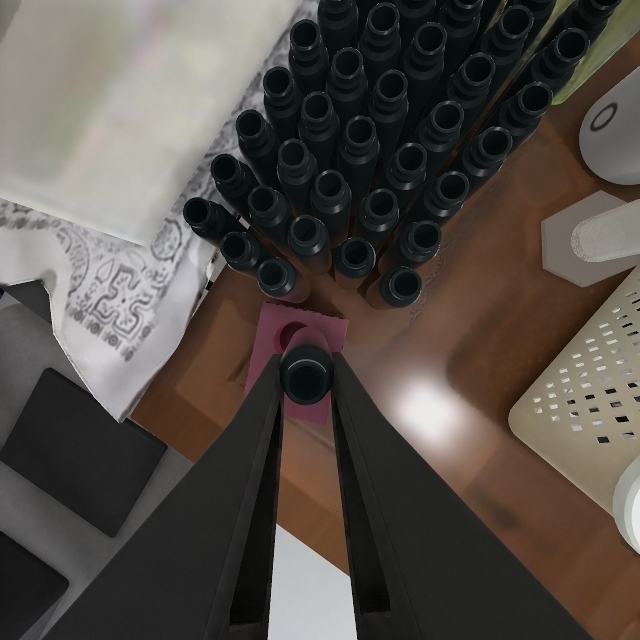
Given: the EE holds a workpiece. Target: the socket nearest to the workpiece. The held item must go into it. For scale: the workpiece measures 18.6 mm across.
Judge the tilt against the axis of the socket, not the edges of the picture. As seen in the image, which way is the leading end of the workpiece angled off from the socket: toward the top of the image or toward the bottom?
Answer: top
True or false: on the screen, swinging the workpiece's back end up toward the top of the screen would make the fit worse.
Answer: False
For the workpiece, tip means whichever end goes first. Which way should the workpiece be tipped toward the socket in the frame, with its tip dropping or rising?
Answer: dropping
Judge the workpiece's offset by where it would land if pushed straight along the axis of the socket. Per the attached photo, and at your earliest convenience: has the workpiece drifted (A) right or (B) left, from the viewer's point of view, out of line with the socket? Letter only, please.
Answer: A
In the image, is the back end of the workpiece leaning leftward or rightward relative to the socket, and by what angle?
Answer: Rightward, 6°
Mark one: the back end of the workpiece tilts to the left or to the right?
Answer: right
